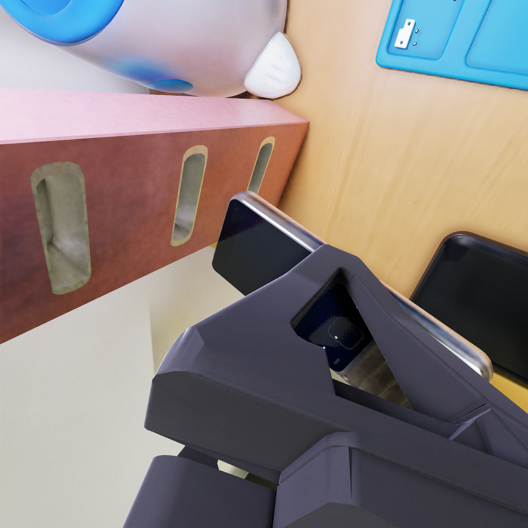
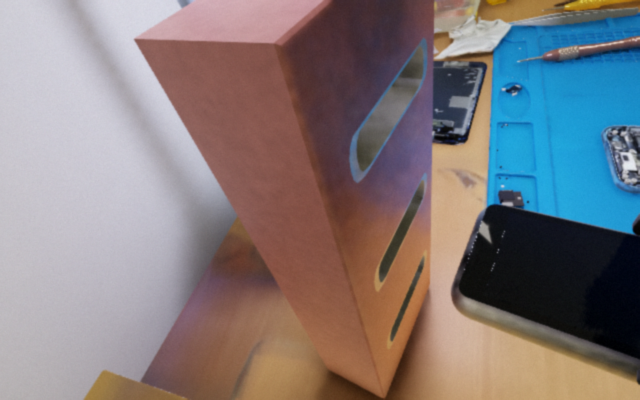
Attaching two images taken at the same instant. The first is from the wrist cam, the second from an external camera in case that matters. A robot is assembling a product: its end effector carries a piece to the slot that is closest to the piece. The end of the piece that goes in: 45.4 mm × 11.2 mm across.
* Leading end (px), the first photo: (224, 228)
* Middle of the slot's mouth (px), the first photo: (188, 200)
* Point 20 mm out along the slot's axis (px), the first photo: (218, 223)
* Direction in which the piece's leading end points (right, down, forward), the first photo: [-0.76, -0.59, 0.29]
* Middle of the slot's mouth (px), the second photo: (403, 228)
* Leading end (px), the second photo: (464, 250)
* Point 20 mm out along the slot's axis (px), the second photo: (458, 243)
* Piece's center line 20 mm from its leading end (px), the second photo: (529, 270)
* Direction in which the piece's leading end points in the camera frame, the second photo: [-0.84, -0.24, 0.49]
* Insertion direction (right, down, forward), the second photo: [-0.85, -0.23, 0.47]
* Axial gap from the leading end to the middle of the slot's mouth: 22.6 mm
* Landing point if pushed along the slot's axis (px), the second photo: (402, 232)
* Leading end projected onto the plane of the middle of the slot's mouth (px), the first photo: (190, 202)
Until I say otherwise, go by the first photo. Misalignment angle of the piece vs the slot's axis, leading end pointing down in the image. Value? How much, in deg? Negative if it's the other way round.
-0.8
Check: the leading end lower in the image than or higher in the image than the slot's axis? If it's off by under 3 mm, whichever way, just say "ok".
ok
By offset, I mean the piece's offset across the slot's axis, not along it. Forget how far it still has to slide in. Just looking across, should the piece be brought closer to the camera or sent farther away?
closer
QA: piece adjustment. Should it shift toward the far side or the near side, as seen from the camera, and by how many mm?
Near side, 1.9 mm
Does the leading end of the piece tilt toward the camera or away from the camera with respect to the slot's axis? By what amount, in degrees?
Toward, 0.2°
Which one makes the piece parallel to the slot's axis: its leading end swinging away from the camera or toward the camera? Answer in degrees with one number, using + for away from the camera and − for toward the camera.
0.2
